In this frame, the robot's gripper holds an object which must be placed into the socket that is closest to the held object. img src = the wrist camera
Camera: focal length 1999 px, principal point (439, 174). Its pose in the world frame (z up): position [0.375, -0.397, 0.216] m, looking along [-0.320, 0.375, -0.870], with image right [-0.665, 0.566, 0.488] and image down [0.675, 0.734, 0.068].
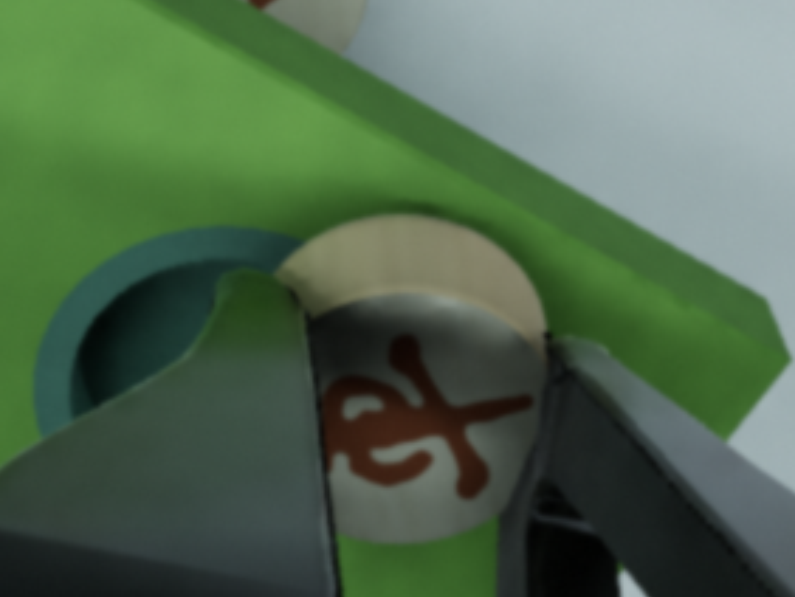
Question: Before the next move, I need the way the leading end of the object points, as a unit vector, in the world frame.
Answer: [-0.57, -0.07, -0.82]
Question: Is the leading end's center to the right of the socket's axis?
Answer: Yes
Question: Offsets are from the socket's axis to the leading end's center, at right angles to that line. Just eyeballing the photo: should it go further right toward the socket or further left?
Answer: It should go further left.
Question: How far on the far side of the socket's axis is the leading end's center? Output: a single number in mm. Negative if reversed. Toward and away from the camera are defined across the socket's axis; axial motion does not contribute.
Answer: -9
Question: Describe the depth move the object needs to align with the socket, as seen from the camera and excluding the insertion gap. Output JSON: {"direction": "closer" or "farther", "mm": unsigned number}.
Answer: {"direction": "farther", "mm": 9}
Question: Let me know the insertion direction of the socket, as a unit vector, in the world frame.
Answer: [-0.54, 0.00, -0.84]
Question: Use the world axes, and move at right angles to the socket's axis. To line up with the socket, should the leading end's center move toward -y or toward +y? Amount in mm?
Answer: -y, 1 mm
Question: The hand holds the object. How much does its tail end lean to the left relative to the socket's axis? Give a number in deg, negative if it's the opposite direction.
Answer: -0.5
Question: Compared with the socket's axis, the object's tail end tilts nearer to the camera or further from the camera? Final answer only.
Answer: Further
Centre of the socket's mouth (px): (227, 398)
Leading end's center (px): (397, 335)
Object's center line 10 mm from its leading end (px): (402, 406)
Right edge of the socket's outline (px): (384, 399)
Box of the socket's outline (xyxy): [69, 260, 383, 527]
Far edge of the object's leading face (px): (392, 453)
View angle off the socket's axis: 31.5°
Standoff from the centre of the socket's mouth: 4 mm
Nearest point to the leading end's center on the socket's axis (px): (225, 425)
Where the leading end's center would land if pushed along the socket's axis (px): (395, 310)
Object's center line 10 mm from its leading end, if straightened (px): (401, 397)
